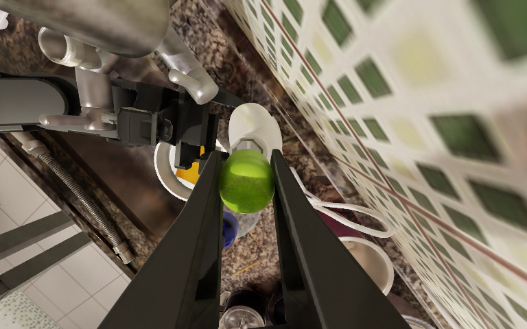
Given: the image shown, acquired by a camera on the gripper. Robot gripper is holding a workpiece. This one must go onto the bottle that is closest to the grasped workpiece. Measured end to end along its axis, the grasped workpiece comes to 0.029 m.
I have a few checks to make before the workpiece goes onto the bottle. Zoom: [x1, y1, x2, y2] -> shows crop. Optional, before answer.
[190, 120, 300, 230]
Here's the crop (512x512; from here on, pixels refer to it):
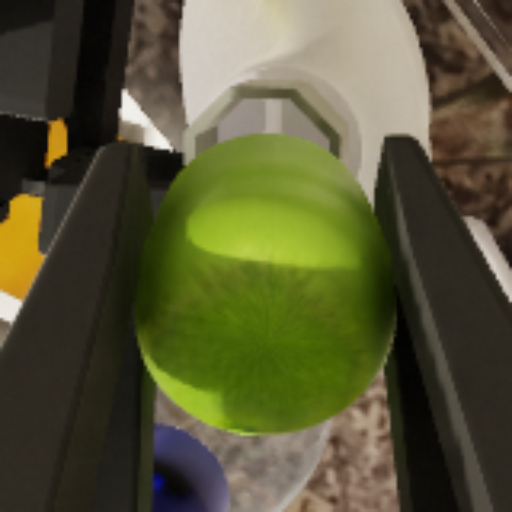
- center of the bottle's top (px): (261, 166)
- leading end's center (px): (266, 237)
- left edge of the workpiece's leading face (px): (156, 241)
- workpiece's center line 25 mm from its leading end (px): (267, 325)
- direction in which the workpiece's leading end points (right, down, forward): [-0.09, -0.29, 0.95]

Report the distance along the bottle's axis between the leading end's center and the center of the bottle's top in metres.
Can't tell exactly when looking along the axis: probably 0.000 to 0.011 m. A side view would settle it.
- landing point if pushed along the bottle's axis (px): (273, 228)
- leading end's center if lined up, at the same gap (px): (253, 173)

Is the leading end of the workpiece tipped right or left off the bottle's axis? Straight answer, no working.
left

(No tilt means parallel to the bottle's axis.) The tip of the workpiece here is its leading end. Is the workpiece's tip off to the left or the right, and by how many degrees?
The left, 10.6°

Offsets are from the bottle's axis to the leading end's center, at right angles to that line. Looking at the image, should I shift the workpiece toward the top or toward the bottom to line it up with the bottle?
Shift it toward the top of the image.

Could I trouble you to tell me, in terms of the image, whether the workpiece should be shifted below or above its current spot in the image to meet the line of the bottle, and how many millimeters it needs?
Above, 8 mm

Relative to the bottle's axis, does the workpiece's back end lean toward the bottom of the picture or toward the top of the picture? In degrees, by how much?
down, 4.3°
